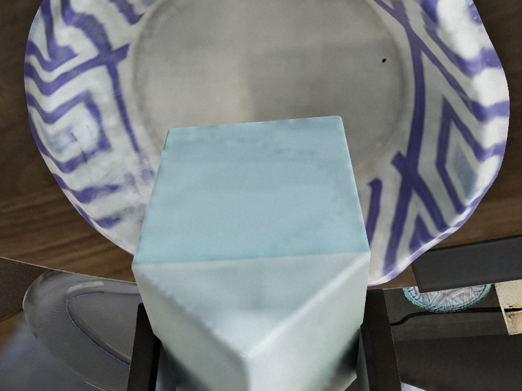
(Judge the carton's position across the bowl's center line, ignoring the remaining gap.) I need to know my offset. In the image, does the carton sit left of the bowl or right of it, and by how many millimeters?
Right of it, 4 mm
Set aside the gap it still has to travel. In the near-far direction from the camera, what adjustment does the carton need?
Move it nearer the camera.
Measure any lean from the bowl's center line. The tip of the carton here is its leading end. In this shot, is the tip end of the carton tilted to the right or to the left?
It's tilted to the left.
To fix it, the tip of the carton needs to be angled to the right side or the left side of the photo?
It needs to be angled to the right side.
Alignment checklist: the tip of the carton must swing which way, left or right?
right
